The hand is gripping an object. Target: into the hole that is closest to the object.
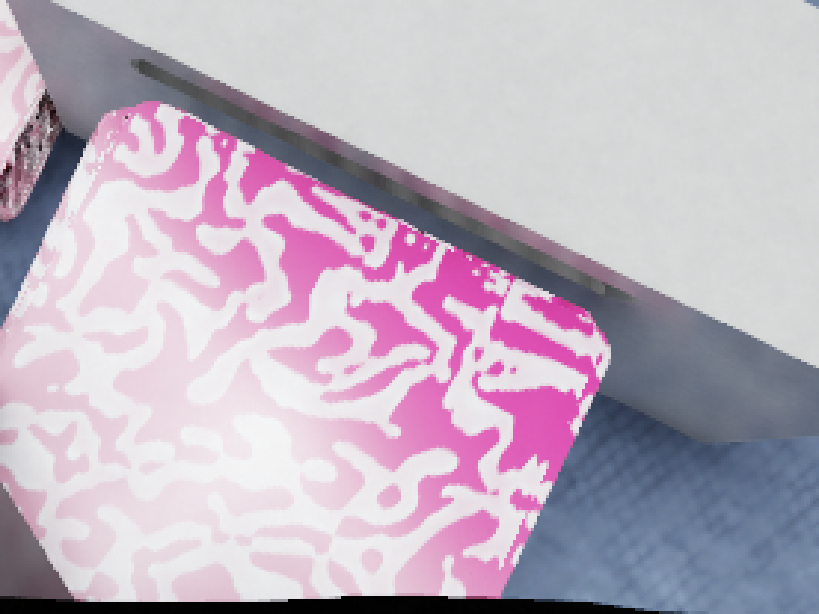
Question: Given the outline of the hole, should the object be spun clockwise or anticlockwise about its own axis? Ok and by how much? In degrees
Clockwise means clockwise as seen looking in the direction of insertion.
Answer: Anticlockwise, 6.5 deg
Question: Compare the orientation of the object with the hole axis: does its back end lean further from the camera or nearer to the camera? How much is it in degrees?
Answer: Nearer, 0.6 deg
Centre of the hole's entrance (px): (376, 179)
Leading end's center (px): (367, 205)
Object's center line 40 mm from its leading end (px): (213, 540)
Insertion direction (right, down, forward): [0.45, -0.88, 0.12]
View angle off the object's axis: 76.7 deg
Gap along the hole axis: 2.9 mm
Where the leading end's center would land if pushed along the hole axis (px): (379, 182)
